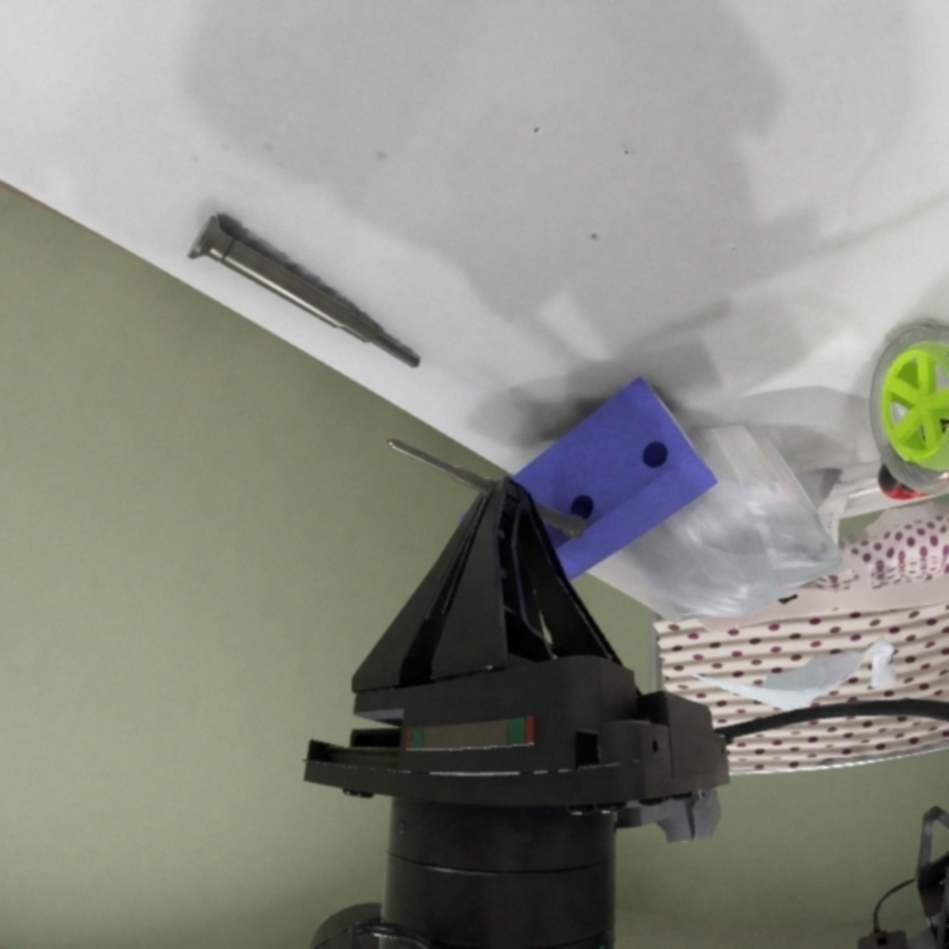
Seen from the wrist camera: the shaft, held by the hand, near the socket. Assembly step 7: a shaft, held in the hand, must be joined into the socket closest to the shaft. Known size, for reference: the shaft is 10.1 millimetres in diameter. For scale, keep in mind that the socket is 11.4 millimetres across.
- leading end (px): (576, 527)
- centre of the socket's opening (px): (581, 507)
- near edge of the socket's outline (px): (592, 512)
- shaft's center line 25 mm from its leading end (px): (542, 512)
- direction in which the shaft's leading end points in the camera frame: [0.67, 0.32, 0.67]
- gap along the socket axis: 1.3 mm
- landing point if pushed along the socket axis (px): (577, 528)
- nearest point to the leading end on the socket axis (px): (580, 506)
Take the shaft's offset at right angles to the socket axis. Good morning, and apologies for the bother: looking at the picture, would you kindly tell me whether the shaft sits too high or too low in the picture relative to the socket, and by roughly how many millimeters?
Too low, by 8.9 mm
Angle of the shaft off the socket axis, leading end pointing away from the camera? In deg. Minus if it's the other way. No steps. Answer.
-2
